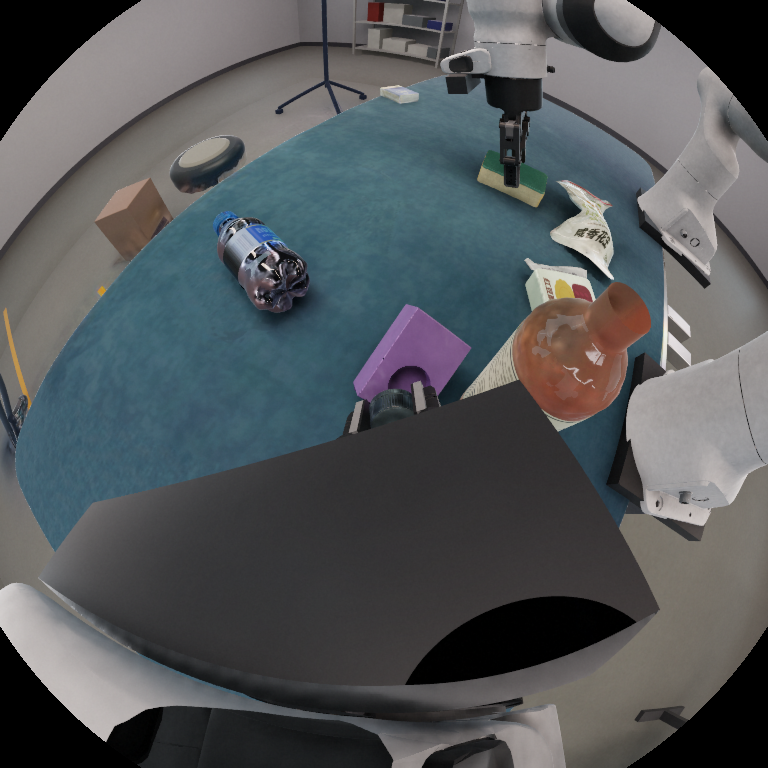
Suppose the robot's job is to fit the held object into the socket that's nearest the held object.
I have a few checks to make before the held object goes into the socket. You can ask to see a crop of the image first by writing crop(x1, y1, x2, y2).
crop(300, 320, 460, 480)
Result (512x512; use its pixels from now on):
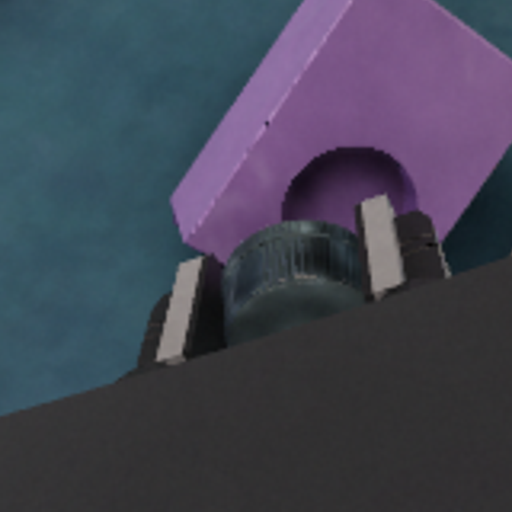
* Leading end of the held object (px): (300, 278)
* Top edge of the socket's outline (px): (352, 145)
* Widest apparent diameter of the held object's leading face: 157 px
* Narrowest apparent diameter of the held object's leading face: 113 px
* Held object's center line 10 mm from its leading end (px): (304, 314)
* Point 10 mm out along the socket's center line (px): (362, 229)
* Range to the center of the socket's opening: 22.6 cm
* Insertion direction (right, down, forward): [-0.18, -0.31, 0.93]
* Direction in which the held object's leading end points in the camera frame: [-0.05, -0.64, 0.77]
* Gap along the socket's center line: 26 mm
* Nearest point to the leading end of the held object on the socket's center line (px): (383, 254)
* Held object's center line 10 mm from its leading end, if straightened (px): (311, 298)
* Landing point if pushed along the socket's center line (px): (276, 235)
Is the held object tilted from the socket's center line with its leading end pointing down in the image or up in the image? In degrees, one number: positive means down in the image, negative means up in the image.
-21.2
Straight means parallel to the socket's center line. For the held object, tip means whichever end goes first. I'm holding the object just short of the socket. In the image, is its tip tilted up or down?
Up
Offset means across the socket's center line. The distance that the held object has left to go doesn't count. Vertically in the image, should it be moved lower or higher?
Higher
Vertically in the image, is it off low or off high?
Low
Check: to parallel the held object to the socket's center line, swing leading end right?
No
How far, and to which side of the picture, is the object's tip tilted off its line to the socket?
6.9° to the right
